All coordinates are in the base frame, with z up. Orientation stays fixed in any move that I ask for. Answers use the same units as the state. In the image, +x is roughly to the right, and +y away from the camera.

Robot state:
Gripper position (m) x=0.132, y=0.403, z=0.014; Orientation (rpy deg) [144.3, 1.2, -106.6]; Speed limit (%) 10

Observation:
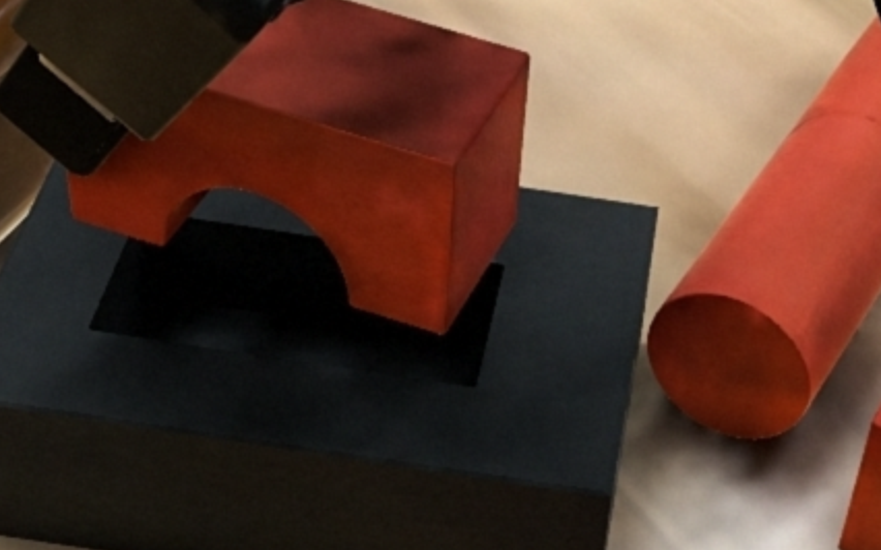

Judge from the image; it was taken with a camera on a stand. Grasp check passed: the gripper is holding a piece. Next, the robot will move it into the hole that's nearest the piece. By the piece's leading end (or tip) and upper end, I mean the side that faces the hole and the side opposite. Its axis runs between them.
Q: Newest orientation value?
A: [144.3, 1.2, -106.6]

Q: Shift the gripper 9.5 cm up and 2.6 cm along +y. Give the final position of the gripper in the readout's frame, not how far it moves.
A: x=0.132, y=0.429, z=0.109

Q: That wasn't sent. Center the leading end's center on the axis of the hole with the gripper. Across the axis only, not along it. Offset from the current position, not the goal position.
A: x=0.000, y=0.003, z=0.000
